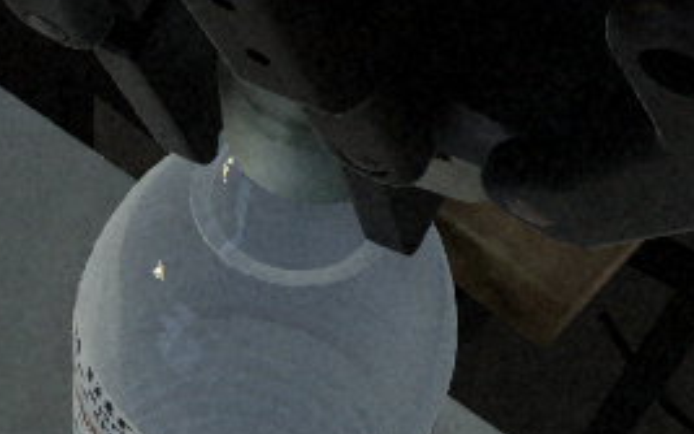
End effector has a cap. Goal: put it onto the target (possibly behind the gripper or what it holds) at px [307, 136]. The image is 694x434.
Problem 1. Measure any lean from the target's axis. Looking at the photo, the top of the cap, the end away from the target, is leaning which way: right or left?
left
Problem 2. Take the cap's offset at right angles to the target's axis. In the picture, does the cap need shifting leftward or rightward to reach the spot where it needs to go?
It needs shifting leftward.
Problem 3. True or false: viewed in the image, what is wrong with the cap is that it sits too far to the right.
True
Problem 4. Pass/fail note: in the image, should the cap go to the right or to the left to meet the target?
To the left
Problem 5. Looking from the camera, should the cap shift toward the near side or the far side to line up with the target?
Near side
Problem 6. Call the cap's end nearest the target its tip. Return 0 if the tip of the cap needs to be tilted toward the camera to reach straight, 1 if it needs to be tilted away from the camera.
0
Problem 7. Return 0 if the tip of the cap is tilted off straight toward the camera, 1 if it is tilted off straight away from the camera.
1
